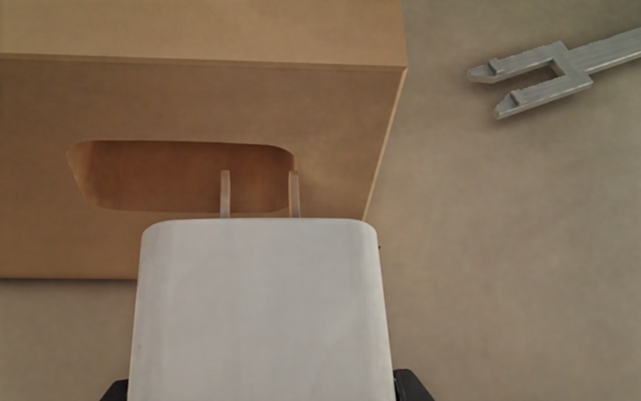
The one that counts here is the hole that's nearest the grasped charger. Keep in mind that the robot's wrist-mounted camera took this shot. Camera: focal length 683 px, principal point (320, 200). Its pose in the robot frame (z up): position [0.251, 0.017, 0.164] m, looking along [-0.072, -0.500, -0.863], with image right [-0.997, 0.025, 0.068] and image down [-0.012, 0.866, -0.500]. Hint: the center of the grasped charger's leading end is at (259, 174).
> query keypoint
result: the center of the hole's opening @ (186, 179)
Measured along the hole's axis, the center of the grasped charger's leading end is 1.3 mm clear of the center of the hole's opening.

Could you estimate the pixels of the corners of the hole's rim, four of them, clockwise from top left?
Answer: (57, 138), (299, 143), (293, 214), (89, 211)
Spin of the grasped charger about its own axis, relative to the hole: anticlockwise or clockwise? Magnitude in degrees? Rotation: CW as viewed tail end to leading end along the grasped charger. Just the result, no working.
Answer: Clockwise, 0.5 deg
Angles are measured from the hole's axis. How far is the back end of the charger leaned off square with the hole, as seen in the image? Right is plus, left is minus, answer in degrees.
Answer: 1.6°
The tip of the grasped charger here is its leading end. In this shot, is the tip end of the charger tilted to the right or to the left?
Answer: It's tilted to the left.
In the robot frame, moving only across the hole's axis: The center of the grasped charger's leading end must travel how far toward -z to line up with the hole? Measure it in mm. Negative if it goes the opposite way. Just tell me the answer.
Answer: +4.4
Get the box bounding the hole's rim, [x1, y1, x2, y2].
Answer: [57, 138, 299, 214]
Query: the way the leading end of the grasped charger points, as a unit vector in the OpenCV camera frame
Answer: [-0.06, -0.85, 0.52]
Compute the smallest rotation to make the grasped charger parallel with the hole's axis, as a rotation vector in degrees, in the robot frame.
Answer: [-2, 0, -2]
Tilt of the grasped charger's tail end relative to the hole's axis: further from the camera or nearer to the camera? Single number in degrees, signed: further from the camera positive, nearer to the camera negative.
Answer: -1.9
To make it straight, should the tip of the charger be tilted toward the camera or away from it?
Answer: The tip should be tilted 1.9° toward the camera.
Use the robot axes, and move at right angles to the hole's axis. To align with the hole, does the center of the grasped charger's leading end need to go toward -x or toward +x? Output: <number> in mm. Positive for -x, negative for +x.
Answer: -14.2
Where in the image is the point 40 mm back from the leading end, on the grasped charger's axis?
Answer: (262, 383)
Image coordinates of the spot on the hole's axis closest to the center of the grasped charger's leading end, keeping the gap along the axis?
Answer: (186, 185)
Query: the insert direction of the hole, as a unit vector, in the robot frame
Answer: [0.00, -1.00, 0.00]
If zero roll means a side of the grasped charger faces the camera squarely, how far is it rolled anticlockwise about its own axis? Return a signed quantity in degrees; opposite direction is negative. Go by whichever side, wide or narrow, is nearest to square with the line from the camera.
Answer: -1.1
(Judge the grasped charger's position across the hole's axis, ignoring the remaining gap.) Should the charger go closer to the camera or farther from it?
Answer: Farther
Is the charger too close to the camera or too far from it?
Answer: Too close
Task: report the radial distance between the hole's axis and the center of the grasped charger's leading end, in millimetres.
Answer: 14.9 mm
